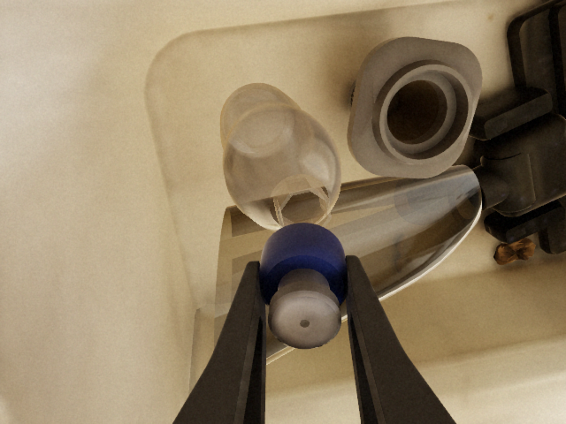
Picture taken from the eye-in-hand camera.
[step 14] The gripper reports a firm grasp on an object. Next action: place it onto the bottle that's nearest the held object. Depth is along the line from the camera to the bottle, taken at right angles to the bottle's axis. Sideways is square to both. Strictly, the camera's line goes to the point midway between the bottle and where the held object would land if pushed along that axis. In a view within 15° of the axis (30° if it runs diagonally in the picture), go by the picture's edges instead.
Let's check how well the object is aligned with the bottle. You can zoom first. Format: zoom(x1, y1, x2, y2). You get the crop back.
zoom(210, 160, 440, 390)
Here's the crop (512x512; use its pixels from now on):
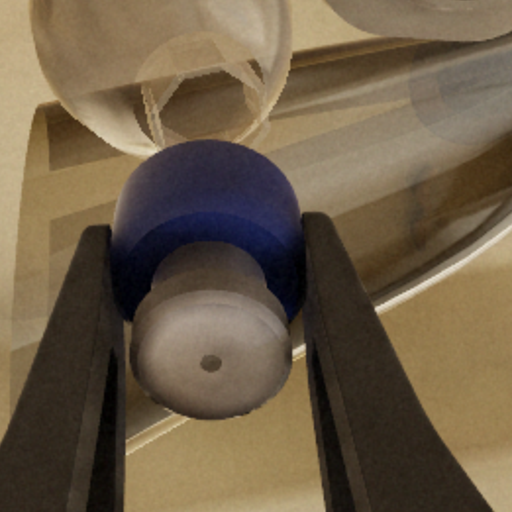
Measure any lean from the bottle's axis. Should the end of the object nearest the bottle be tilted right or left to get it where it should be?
left
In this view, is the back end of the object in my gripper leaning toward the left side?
Yes
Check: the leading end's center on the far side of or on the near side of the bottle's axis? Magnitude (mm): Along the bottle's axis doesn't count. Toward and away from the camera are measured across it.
1.5 mm to the far side
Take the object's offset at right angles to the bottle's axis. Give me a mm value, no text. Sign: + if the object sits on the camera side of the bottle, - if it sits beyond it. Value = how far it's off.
-1.5
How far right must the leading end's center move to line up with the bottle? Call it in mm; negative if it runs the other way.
7.0
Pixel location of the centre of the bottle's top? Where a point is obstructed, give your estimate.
(211, 120)
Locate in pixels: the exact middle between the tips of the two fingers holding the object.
(206, 236)
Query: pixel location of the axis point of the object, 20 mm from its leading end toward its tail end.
(209, 308)
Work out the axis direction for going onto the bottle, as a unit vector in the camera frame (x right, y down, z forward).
[-0.15, -0.39, 0.91]
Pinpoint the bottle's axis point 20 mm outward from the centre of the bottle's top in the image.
(238, 174)
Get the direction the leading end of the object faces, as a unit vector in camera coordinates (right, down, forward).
[0.03, -0.41, 0.91]
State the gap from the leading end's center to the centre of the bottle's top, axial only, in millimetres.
26.1
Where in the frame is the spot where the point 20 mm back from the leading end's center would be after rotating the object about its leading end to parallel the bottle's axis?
(239, 305)
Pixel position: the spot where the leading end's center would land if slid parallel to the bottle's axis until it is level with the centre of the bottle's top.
(176, 145)
